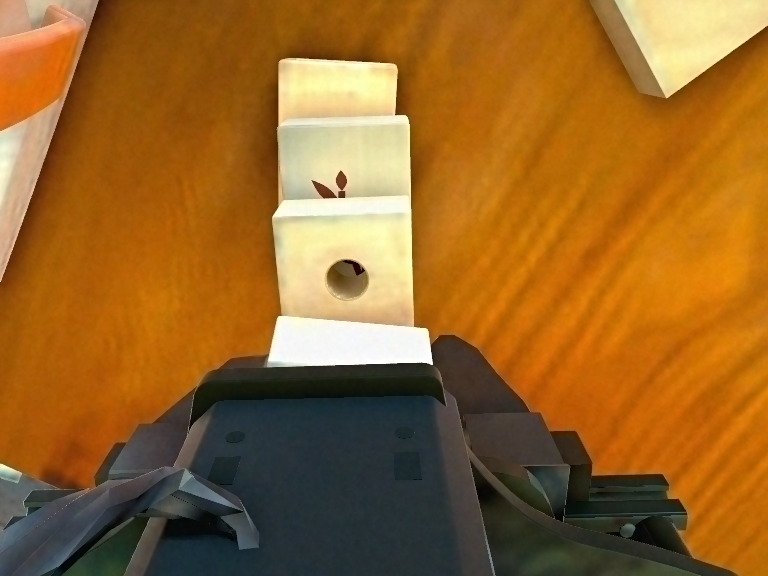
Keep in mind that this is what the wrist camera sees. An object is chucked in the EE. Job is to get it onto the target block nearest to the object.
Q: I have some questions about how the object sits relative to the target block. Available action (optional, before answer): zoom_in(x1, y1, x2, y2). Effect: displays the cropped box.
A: zoom_in(190, 80, 600, 490)
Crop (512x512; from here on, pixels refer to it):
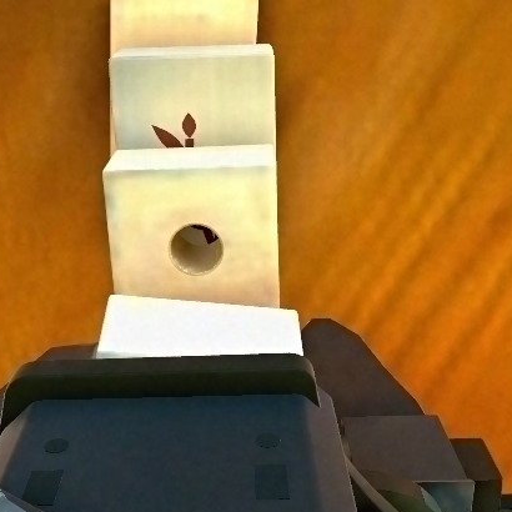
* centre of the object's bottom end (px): (196, 373)
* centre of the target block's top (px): (193, 245)
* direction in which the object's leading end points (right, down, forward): [-0.02, -0.50, 0.86]
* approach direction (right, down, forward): [0.01, -0.34, 0.94]
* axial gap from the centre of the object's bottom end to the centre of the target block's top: 15 mm
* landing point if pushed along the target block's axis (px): (201, 336)

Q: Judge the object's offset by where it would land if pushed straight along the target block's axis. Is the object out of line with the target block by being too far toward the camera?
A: No

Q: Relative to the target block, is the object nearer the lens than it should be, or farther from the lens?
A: Farther

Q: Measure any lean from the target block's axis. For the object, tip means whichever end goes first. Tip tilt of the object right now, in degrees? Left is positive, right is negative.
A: +3°

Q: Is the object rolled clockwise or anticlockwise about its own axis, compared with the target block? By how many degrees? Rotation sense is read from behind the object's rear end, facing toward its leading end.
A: 9° clockwise

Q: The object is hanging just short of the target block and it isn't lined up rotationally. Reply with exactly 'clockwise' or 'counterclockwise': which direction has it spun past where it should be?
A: clockwise

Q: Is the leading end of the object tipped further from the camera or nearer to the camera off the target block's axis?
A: nearer

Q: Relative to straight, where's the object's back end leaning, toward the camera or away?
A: It's leaning away from the camera.
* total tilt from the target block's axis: 10°
